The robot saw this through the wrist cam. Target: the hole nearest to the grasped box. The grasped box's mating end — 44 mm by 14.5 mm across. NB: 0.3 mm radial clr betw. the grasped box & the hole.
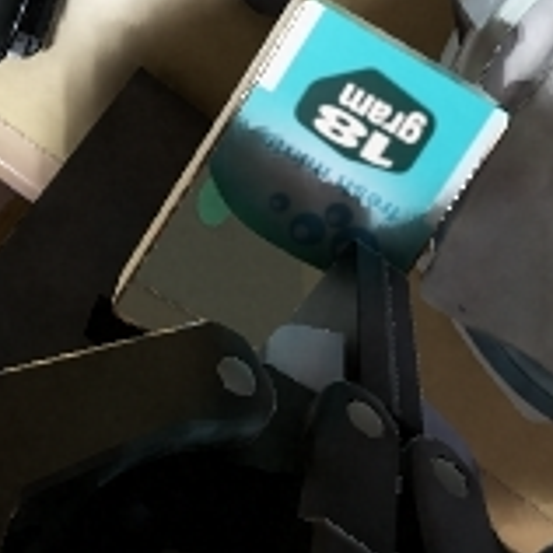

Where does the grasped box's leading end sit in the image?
(210, 347)

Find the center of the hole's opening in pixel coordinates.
(181, 377)

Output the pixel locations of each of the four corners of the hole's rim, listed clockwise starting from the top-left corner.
(99, 291), (271, 417), (270, 470), (80, 333)

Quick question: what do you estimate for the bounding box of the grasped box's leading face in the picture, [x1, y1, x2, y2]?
[105, 275, 308, 426]

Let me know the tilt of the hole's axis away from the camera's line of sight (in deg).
60 degrees

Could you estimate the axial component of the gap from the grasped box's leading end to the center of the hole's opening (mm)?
10.4 mm

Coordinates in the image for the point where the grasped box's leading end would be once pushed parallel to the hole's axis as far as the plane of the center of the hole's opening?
(178, 387)

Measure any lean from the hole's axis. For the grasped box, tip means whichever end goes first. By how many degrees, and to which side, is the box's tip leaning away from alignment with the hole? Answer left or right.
7 degrees, right

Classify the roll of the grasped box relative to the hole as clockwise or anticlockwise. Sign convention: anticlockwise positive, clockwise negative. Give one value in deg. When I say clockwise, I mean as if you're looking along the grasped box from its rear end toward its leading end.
0

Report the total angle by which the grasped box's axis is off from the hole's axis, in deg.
7 degrees
